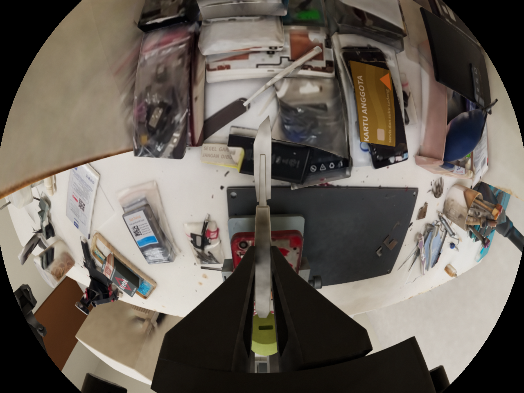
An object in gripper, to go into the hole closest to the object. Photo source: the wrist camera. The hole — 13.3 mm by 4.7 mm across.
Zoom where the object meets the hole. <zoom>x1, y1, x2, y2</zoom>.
<zoom>200, 250, 300, 350</zoom>
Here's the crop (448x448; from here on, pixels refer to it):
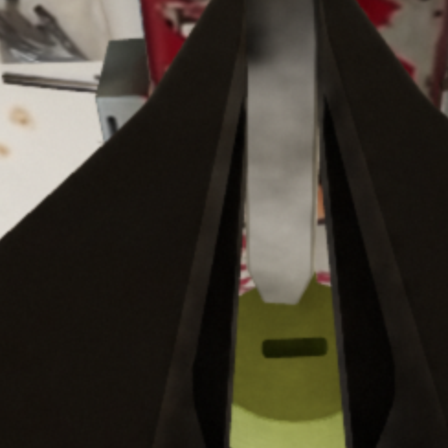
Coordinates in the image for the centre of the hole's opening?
[294, 347]
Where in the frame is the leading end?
[281, 298]
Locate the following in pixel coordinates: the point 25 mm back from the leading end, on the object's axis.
[280, 219]
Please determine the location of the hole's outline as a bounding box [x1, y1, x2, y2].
[261, 337, 327, 358]
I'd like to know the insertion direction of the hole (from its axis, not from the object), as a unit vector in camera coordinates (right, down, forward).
[0.01, 0.94, 0.34]
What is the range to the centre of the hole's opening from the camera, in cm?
18.1 cm
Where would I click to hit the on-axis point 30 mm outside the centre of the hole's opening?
[295, 270]
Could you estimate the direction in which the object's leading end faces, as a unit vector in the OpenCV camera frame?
[0.00, 0.94, 0.33]
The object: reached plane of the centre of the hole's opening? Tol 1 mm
no
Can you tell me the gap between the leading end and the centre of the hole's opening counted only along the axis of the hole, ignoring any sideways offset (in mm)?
19.9
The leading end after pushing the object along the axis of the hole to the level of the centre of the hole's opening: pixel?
[281, 347]
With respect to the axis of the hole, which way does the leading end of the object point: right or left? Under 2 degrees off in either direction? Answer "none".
none
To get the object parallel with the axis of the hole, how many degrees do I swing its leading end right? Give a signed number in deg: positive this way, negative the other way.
0
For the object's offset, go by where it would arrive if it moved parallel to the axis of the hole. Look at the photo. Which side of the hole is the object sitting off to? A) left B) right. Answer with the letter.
A
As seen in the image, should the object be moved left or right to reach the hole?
Right
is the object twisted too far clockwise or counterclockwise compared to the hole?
clockwise
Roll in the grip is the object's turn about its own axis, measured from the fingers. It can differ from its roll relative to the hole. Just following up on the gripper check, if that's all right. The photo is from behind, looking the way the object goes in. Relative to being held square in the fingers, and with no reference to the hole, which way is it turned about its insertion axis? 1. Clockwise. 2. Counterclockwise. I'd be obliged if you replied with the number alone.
1
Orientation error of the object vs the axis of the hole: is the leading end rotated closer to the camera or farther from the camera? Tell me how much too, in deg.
1 degree closer
